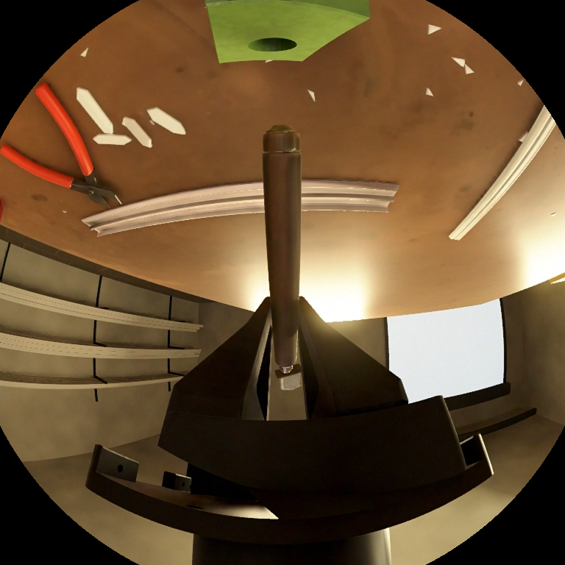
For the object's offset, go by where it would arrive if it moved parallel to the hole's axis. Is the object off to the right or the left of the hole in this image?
The right
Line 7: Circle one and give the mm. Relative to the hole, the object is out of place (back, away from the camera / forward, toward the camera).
Back, away from the camera, 4 mm
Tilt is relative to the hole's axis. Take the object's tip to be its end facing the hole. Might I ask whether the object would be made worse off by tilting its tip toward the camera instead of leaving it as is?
No
